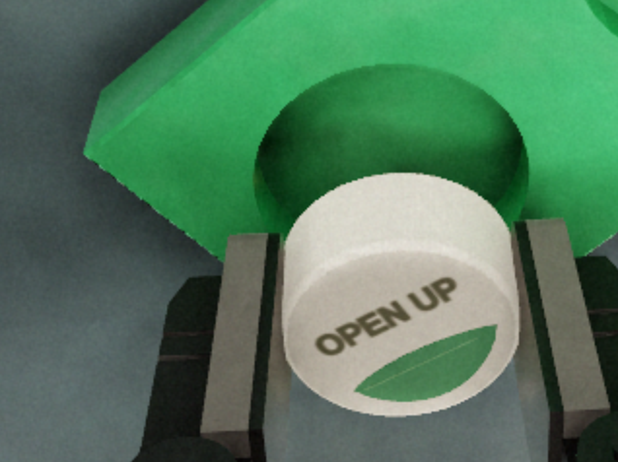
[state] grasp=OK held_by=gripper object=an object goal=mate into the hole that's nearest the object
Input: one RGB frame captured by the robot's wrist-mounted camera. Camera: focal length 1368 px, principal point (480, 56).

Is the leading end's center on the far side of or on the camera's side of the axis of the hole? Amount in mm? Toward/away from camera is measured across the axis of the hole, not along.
far side, 11.3 mm
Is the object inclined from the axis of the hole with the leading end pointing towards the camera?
yes
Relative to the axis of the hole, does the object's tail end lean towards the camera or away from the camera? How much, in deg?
away, 3.2°
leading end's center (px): (398, 262)
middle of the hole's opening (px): (392, 181)
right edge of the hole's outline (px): (529, 173)
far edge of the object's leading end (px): (403, 345)
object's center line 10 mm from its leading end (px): (401, 315)
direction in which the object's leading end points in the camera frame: [-0.08, -0.55, 0.83]
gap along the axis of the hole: 3.1 mm
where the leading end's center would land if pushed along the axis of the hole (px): (398, 248)
